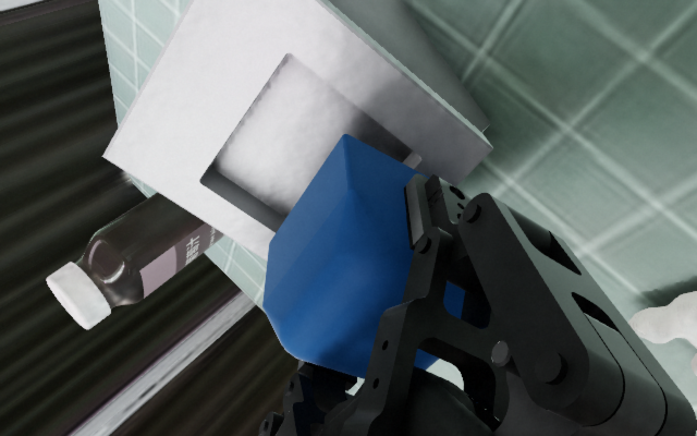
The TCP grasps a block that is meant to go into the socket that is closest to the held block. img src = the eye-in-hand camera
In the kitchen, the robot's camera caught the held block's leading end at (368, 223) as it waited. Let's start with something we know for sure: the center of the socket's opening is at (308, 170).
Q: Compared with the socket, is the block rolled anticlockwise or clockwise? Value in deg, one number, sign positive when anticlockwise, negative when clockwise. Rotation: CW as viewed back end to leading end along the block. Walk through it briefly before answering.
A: Across its leading end, its midline runs from (302, 193) to (426, 249)
Matched to the socket, that would run from (307, 187) to (421, 254)
So it's rolled about 6° anticlockwise
=> 6

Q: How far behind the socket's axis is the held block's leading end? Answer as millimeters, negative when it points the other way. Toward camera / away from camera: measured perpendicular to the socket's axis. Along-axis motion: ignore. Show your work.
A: Leading end at (368, 223), socket at (308, 170)
Gap along the axis ≈ 9.1 mm
Pushed straight in, it lands at (368, 213)
Its miss has a component of 36.5 px away from the viewer
Scale that way ≈ 2.09 px/mm
Offset = 36.5 / 2.09 = 17.5 mm
=> 17.5

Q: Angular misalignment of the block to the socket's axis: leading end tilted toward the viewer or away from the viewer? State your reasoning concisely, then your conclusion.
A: Leading end at (368, 223)
30 mm back along its center line: (375, 274)
If it were straight, that would be at (369, 262)
The difference has a component of 11.9 px away from the viewer
At about 2.24 px/mm, that's 11.9 / 2.24 = 5.3 mm
Its back end leans asin(5.3 / 30) = 10° that way, so its leading end points toward the viewer
=> Toward

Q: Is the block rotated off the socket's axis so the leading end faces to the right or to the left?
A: Left
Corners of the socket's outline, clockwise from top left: (288, 50), (423, 158), (324, 265), (197, 181)
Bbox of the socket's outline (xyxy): [197, 50, 423, 265]
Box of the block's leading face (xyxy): [267, 132, 473, 291]
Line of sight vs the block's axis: 40°
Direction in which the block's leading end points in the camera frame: [-0.06, -0.63, 0.78]
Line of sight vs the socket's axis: 23°
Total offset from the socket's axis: 32.8 mm
